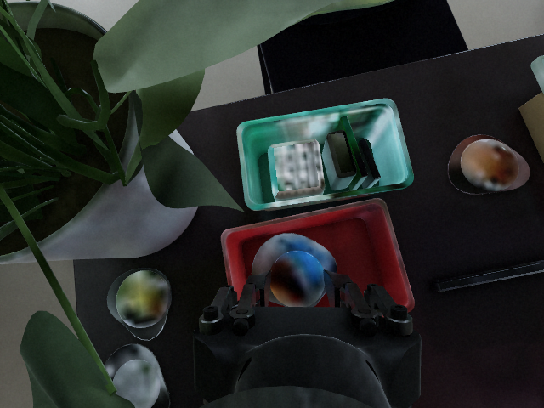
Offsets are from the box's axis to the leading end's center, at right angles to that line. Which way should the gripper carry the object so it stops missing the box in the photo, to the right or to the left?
It should carry it to the right.

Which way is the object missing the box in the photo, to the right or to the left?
It's missing it to the left.

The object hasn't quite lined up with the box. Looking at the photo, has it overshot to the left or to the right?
It has overshot to the left.
